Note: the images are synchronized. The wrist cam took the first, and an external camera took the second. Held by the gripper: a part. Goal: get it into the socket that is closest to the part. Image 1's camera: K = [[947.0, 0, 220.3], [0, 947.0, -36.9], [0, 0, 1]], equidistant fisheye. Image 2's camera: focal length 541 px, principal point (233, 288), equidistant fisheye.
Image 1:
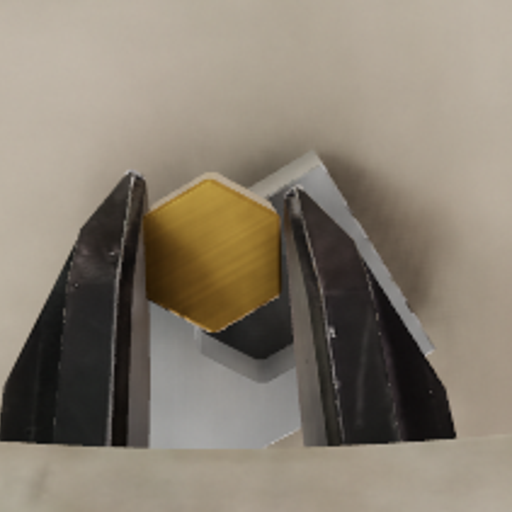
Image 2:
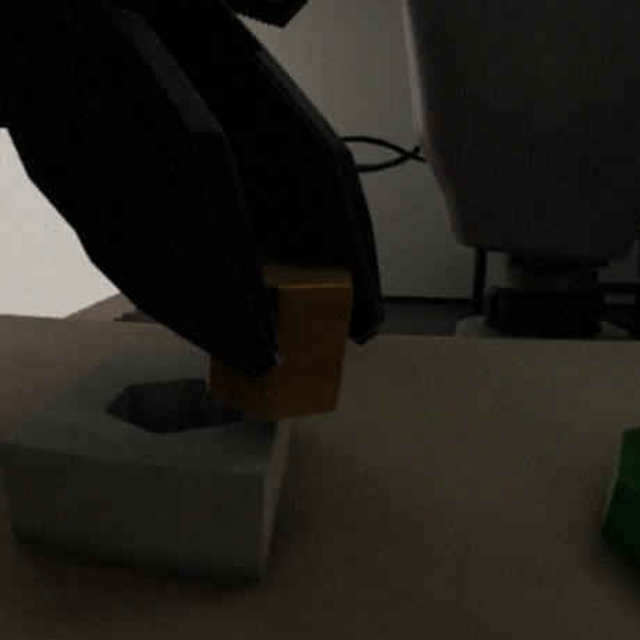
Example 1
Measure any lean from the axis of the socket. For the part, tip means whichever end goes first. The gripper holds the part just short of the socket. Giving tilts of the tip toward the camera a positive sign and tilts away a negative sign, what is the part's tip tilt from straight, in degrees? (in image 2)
-4°
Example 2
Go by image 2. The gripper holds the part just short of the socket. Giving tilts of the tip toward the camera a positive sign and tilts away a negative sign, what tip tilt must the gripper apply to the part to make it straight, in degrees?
+4°
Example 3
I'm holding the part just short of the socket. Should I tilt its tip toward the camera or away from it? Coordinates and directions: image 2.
Toward the camera.
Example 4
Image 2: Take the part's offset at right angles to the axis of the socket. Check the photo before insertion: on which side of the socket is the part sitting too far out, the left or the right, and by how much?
The right, 16 mm
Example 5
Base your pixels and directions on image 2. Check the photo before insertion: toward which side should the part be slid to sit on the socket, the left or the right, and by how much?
The left, 16 mm
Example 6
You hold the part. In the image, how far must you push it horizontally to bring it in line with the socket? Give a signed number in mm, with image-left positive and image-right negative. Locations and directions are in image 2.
+16 mm
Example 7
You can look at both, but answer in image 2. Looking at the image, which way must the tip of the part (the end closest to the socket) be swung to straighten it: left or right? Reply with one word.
right
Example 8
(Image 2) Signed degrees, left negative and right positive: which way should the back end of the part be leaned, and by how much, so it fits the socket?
-4°
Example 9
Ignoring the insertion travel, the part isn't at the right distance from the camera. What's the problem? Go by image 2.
It's too close to the camera.
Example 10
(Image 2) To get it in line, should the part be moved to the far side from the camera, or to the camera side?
To the far side from the camera, 3 mm.
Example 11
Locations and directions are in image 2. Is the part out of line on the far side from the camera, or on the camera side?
On the camera side, 3 mm.
